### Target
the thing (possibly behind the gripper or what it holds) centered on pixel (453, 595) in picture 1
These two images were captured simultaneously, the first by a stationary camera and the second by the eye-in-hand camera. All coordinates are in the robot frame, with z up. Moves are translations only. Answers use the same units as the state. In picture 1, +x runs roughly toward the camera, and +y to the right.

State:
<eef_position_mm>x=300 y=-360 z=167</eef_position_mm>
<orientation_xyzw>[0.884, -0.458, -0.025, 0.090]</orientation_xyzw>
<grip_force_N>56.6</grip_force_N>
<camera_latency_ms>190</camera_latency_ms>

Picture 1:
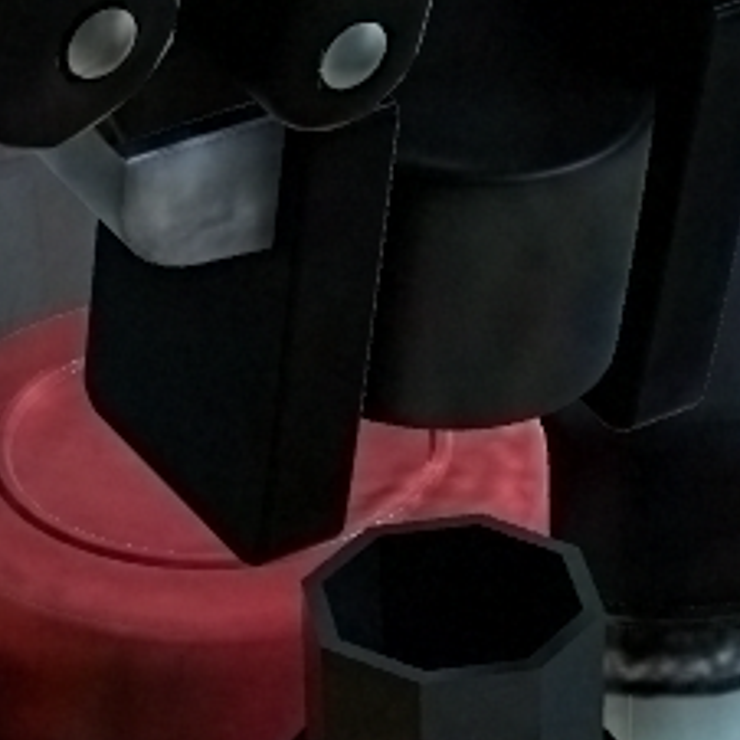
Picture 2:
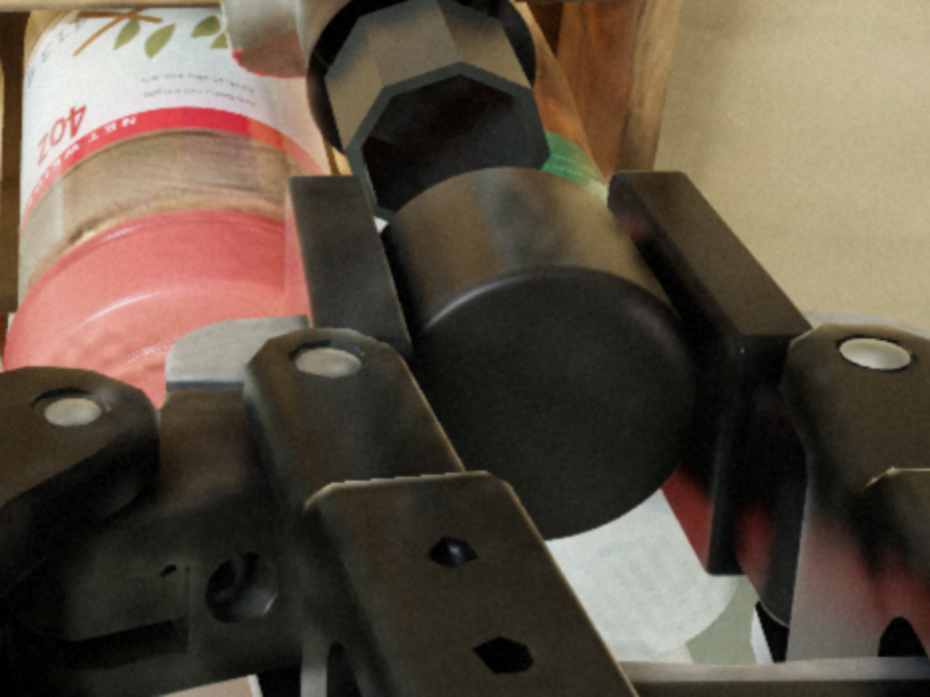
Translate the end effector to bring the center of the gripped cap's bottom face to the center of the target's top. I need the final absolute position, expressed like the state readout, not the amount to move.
x=301 y=-359 z=145
